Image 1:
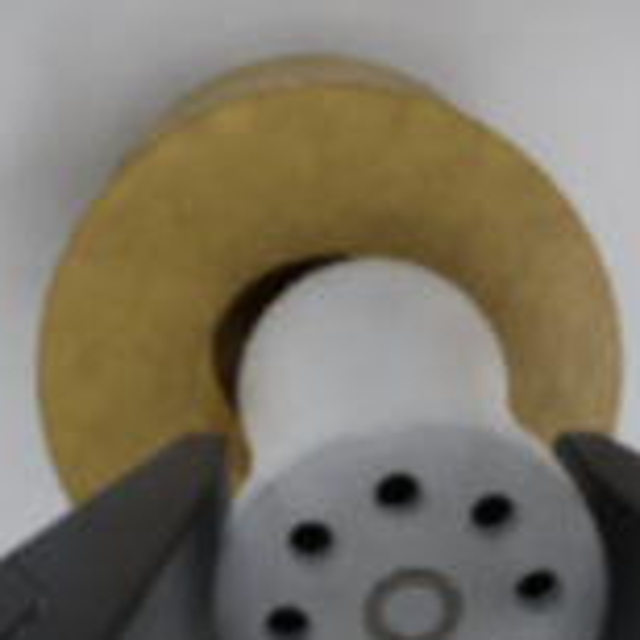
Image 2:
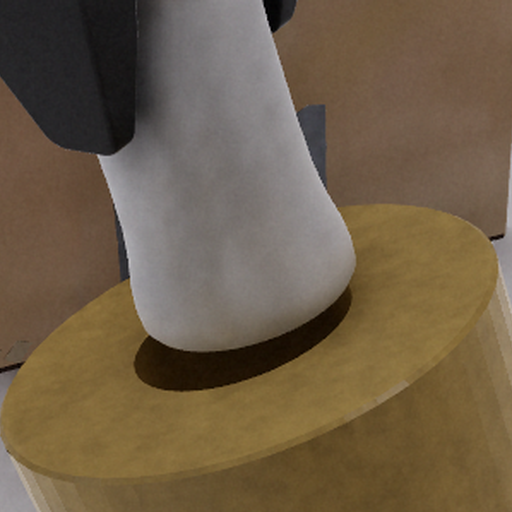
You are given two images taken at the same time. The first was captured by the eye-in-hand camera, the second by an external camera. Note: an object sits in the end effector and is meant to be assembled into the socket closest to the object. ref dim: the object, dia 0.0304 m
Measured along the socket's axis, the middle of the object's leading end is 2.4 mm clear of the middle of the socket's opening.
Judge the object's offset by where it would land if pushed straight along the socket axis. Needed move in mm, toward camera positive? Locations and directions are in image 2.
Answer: 3.7 mm
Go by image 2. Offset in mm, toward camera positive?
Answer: -3.7 mm
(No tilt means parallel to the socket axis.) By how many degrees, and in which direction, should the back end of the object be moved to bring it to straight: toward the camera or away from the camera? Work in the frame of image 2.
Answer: 3°, away from the camera
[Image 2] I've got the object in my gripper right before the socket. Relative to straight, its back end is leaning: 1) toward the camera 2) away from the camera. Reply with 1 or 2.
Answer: 1
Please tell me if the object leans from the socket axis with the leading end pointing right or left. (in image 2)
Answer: left
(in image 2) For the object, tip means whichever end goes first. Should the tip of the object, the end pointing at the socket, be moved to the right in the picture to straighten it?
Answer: Yes
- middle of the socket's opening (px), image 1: (332, 385)
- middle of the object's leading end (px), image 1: (371, 384)
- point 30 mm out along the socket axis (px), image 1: (344, 463)
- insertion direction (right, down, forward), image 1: [0.02, -0.15, 0.99]
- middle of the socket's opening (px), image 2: (242, 328)
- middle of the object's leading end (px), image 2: (251, 295)
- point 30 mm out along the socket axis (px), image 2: (162, 122)
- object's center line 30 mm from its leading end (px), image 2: (182, 90)
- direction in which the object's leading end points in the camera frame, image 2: [0.26, 0.78, 0.57]
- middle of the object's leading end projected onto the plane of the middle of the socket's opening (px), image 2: (256, 310)
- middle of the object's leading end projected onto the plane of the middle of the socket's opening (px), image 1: (370, 379)
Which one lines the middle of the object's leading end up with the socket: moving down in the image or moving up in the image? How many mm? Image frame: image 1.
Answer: down, 0.8 mm
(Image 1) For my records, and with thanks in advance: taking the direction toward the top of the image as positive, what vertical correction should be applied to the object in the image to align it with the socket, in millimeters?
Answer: -0.8 mm
